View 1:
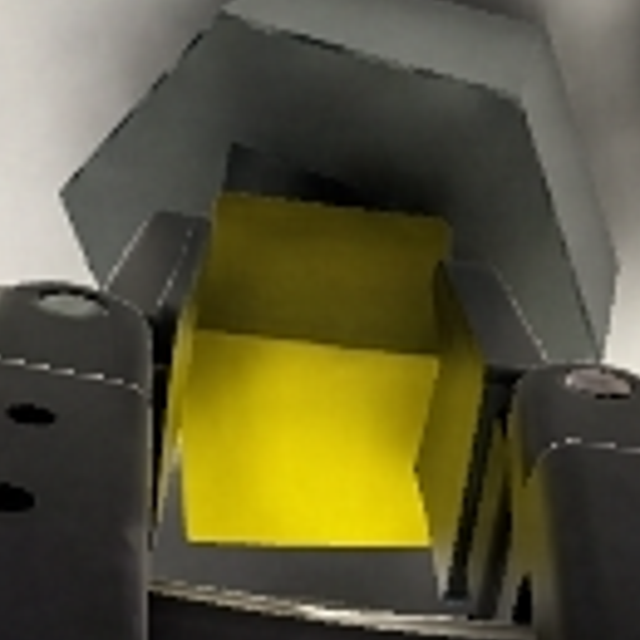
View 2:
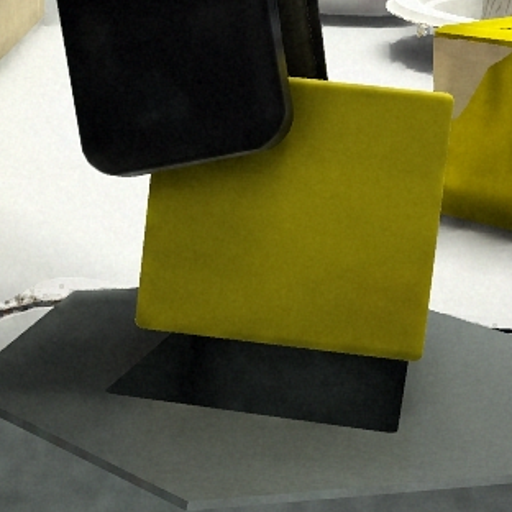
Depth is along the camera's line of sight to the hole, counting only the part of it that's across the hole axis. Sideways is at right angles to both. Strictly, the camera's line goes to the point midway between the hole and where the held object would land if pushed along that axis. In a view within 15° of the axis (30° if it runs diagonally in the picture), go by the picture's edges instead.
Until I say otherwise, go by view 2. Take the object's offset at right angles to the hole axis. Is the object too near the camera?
No

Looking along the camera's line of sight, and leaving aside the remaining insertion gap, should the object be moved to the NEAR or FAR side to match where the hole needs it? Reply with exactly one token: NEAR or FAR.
NEAR

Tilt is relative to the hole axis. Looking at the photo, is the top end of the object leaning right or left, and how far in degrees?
Right, 3°

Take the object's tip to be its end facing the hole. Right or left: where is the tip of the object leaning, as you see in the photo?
left

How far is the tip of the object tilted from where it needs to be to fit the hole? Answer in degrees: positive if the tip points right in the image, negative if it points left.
-3°

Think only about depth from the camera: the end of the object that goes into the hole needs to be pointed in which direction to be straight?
Away from the camera
